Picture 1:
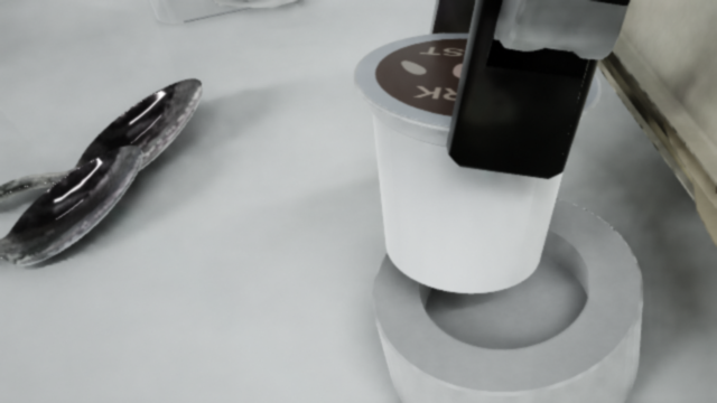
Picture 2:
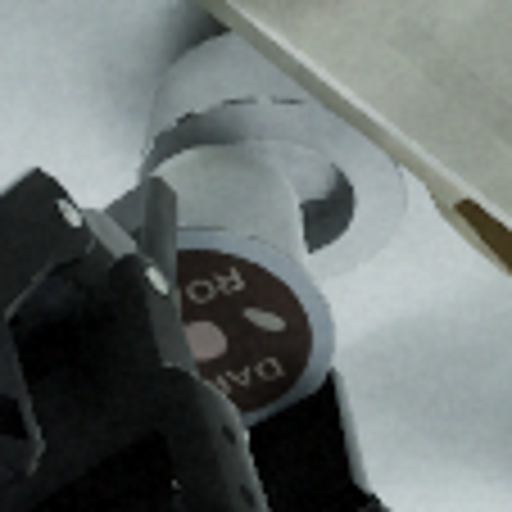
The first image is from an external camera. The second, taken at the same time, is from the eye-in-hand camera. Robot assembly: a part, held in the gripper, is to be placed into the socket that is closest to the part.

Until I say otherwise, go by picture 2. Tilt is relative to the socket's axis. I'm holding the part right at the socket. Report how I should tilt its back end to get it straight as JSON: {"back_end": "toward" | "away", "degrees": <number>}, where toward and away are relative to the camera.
{"back_end": "away", "degrees": 15}
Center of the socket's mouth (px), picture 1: (502, 281)
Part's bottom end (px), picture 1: (462, 246)
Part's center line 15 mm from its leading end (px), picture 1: (466, 192)
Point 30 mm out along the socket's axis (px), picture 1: (492, 187)
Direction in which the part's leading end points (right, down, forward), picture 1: [0.00, 0.85, 0.53]
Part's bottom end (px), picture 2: (219, 215)
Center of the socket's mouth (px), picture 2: (269, 202)
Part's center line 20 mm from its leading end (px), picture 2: (212, 265)
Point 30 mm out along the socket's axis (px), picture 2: (258, 304)
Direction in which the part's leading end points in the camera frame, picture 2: [0.09, -0.58, 0.81]
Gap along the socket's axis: 6 mm
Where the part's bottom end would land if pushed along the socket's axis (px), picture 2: (222, 197)
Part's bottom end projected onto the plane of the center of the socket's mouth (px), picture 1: (464, 262)
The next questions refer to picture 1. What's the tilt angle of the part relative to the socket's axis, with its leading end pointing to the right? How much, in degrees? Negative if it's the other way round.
-10
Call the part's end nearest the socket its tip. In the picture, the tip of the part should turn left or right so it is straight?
right
